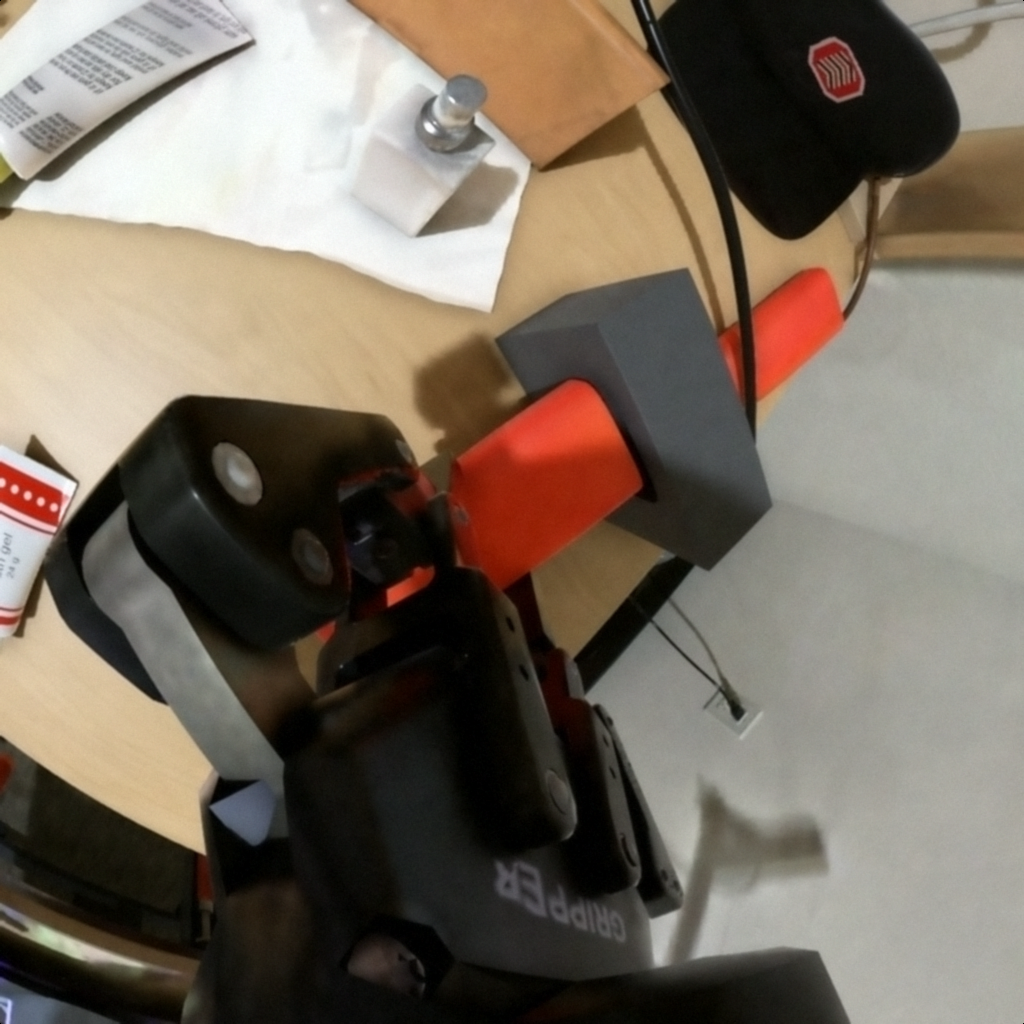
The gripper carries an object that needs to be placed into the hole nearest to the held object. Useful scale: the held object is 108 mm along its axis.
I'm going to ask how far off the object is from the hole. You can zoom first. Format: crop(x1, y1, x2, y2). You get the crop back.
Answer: crop(350, 290, 750, 690)
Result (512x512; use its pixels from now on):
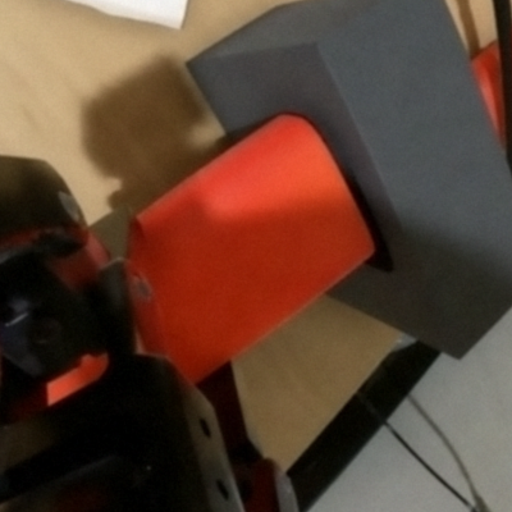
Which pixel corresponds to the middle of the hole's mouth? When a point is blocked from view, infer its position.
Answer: [345, 205]
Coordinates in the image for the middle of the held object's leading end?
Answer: [329, 184]
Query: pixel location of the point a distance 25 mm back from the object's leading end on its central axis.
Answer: [249, 243]
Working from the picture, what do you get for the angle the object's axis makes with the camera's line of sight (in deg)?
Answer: 69
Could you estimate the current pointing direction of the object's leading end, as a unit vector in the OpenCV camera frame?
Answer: [0.80, -0.59, 0.11]
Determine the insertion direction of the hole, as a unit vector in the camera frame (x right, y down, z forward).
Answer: [0.78, -0.61, 0.17]
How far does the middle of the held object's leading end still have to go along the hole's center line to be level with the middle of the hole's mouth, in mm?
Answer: 3 mm
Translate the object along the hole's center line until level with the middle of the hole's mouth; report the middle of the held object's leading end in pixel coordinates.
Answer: [336, 178]
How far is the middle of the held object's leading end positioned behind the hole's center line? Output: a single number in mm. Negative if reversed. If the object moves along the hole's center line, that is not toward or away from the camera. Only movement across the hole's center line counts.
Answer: -6
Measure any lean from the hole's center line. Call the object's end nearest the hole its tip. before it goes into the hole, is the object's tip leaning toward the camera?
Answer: yes
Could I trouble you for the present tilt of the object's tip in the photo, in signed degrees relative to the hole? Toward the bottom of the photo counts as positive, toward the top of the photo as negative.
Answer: +2°
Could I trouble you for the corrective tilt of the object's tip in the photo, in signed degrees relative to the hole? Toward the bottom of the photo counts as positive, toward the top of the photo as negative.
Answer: -2°
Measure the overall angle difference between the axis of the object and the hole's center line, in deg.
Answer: 4
